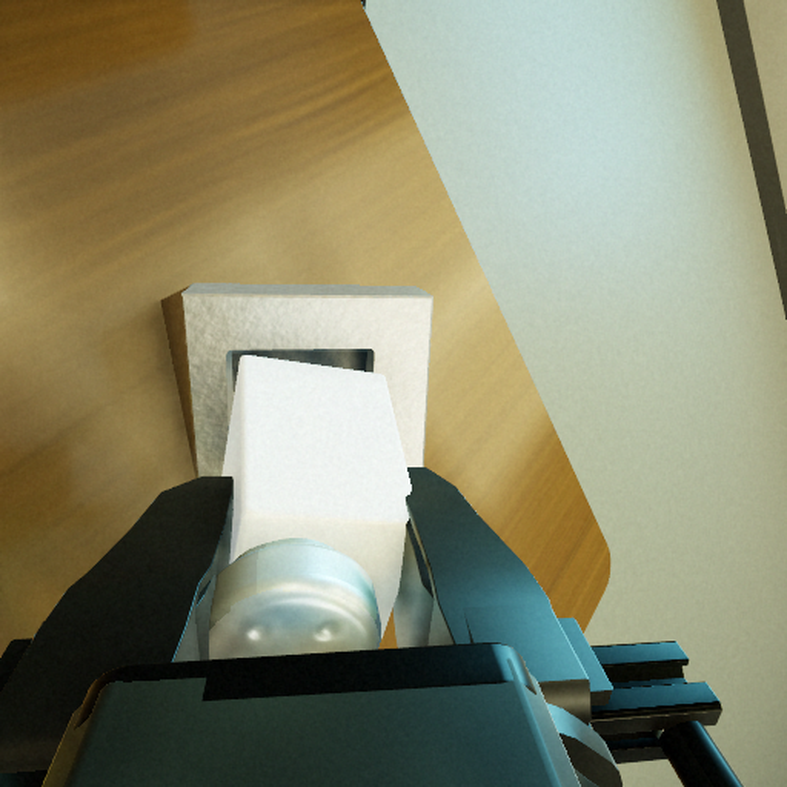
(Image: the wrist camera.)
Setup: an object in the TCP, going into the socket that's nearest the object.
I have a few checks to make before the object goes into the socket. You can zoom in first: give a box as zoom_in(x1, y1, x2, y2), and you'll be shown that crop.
zoom_in(100, 280, 500, 680)
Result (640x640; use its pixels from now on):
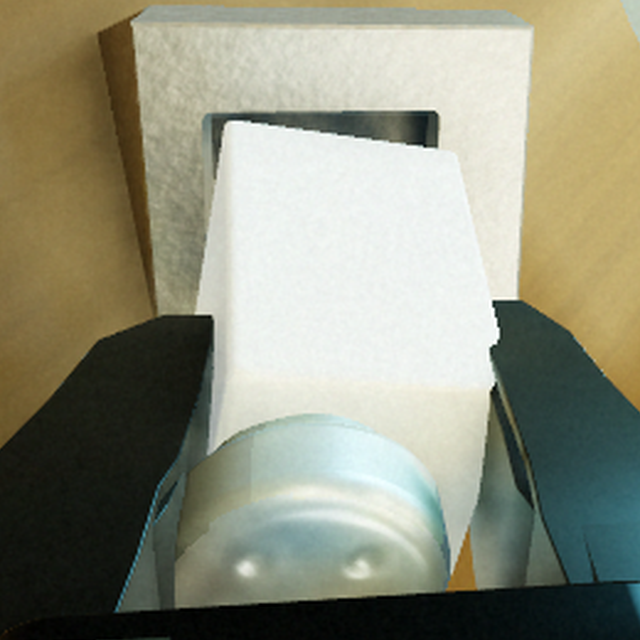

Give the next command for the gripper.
Swing the object's tail end 8 deg toward the viewer, pivoting on its leading end. Twist it 10 deg anticlockwise, as seen from its tail end. Then push it straight in.

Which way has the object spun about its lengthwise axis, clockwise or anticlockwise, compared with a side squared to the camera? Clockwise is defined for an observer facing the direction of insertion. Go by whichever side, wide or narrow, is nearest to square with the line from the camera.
Clockwise

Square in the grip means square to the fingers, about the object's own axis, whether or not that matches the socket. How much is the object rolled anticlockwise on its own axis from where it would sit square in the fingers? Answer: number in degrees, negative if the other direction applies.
-9
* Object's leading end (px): (324, 233)
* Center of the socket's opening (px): (322, 221)
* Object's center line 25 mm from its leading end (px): (330, 327)
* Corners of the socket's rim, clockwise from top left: (195, 112), (439, 110), (434, 317), (210, 329)
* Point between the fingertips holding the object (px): (343, 376)
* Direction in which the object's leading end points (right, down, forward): [-0.18, -0.44, 0.88]
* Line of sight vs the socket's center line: 21 deg
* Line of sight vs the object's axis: 30 deg
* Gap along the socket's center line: 5.8 mm
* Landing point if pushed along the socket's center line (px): (323, 220)
